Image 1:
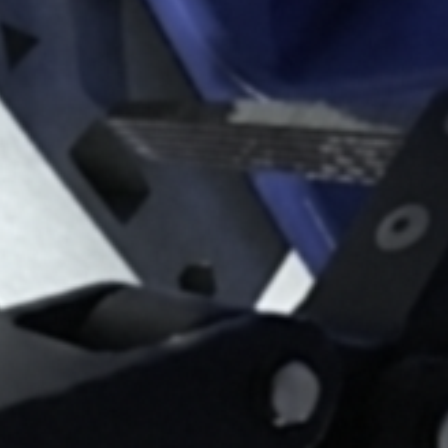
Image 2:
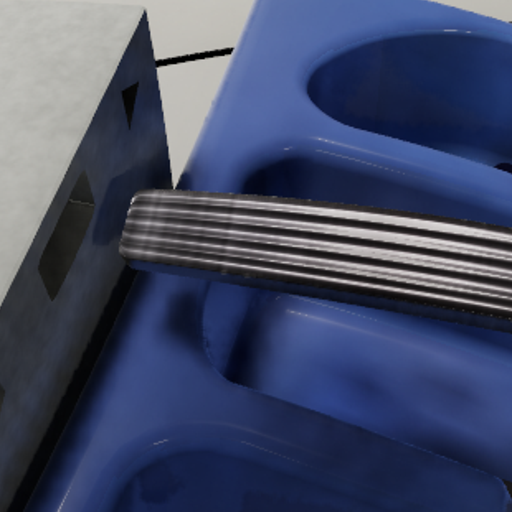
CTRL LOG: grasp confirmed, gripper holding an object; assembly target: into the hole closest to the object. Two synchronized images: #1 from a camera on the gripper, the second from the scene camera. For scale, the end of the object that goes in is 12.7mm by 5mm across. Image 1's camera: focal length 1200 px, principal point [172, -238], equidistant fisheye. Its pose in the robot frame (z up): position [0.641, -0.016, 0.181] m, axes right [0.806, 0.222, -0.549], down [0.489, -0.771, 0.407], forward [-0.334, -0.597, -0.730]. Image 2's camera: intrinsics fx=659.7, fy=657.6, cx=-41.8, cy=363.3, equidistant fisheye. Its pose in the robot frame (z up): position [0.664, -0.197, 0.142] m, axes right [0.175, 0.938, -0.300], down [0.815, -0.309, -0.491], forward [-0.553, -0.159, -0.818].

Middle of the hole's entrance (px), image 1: [111, 171]
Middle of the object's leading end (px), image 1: [129, 129]
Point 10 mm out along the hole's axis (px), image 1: [149, 169]
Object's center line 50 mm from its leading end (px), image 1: [330, 142]
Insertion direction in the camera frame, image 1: [-0.68, 0.29, 0.67]
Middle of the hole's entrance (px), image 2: [69, 235]
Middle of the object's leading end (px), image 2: [130, 227]
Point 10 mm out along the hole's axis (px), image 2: [134, 249]
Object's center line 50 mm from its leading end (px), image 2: [477, 275]
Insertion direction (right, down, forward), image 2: [-0.84, -0.27, 0.47]
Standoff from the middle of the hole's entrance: 6.9 mm
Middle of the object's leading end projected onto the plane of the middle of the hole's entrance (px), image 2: [88, 218]
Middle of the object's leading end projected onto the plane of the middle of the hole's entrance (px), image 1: [103, 132]
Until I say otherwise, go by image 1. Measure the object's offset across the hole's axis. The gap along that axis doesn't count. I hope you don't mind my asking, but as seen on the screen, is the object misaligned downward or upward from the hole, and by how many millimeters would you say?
Upward, 7.0 mm
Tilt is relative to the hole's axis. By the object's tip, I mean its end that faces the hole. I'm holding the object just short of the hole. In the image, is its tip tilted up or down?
Up
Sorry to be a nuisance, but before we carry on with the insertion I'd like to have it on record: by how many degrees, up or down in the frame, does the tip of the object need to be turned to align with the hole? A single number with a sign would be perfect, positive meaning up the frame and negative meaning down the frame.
-6°
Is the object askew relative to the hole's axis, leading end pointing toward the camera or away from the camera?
Away
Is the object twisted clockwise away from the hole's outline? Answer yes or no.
No
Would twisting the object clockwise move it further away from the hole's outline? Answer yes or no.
No
